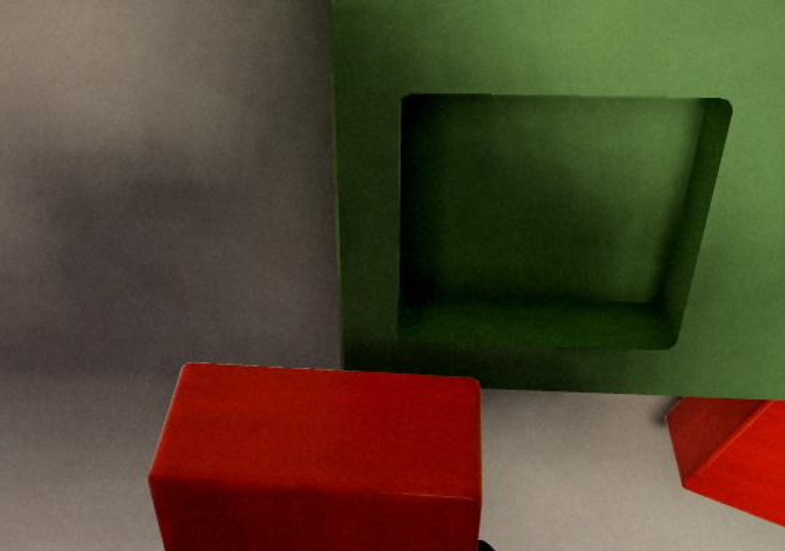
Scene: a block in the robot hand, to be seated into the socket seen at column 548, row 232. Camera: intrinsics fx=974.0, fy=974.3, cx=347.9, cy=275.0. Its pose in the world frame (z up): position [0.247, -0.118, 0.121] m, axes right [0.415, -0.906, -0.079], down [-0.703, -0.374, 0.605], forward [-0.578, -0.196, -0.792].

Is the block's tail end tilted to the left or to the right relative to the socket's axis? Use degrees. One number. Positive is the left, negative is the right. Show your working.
Leading end at x=333, y=462
10 mm back along its center line: x=324, y=536
If it were straight, that would be at x=325, y=533
The difference has a component of 1.8 px to the left
At about 9.33 px/mm, that's 1.8 / 9.33 = 0.2 mm
Its tail end leans asin(0.2 / 10) = 1° that way, so its leading end points to the right
=> 1
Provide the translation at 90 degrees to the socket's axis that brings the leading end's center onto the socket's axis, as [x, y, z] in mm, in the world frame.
[29.2, -12.0, 0.0]
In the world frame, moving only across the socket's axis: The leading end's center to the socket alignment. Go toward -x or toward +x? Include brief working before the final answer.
Move to the right ≈ 24.1 mm, along [0.46, -0.89, 0.00]
Move away from the viewer ≈ -20.3 mm, along [-0.89, -0.46, 0.00]
x: 24.1 × 0.46 + -20.3 × -0.89 = 29.2 mm
=> +x
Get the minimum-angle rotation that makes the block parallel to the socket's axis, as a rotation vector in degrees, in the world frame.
[0, 3, 0]
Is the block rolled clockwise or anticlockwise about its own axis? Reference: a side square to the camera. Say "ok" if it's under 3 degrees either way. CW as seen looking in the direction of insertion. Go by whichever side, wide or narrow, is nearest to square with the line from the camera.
anticlockwise
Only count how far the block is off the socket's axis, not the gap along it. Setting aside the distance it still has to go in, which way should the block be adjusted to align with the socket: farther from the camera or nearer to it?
Nearer
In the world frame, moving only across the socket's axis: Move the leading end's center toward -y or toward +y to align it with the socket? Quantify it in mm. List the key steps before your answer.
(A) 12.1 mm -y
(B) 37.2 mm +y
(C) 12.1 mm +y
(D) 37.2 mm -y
Move to the right ≈ 24.1 mm, along [0.46, -0.89, 0.00]
Move away from the viewer ≈ -20.3 mm, along [-0.89, -0.46, 0.00]
y: 24.1 × -0.89 + -20.3 × -0.46 = -12.1 mm
=> A
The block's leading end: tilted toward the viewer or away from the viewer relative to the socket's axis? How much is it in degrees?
toward, 3 degrees
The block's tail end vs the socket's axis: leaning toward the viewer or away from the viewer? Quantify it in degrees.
away, 3 degrees
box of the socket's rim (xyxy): [396, 92, 736, 350]
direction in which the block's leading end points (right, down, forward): [0.10, -0.65, 0.76]
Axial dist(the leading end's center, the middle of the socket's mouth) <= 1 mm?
no
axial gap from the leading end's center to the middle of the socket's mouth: 17.0 mm
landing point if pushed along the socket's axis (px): x=345, y=362
